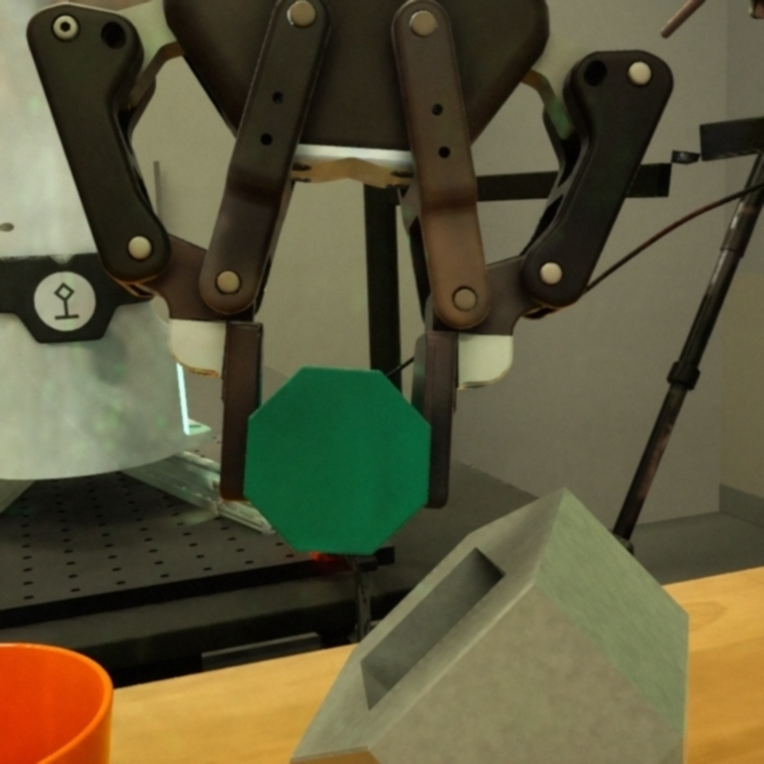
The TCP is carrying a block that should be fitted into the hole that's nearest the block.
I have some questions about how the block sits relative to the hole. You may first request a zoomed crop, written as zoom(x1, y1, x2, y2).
zoom(210, 304, 670, 764)
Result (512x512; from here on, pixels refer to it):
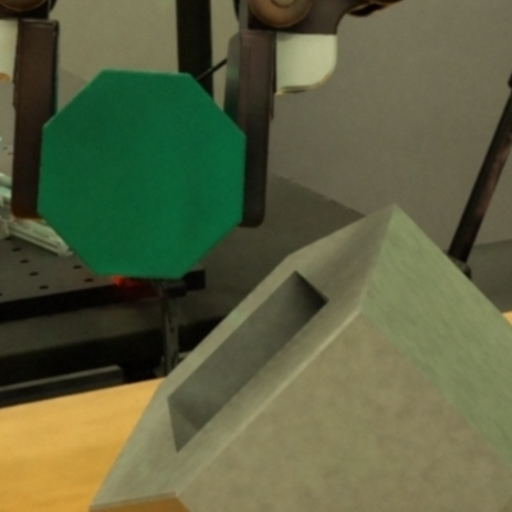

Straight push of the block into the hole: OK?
No. Move the block 10 mm to the left and 3 mm away from the viewer. Then guide it straight in.

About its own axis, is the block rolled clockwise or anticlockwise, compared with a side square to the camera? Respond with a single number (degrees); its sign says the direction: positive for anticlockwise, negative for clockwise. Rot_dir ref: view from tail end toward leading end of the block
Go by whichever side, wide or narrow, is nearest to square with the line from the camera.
-0.4

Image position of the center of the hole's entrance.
(241, 353)

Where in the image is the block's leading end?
(201, 238)

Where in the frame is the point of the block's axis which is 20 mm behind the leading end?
(133, 164)

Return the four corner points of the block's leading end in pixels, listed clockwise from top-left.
(161, 258), (224, 198), (248, 215), (173, 285)

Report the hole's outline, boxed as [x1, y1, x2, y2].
[166, 269, 330, 454]

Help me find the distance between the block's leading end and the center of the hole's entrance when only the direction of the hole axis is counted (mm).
22 mm

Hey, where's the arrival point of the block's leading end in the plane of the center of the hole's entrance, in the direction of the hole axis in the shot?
(279, 318)
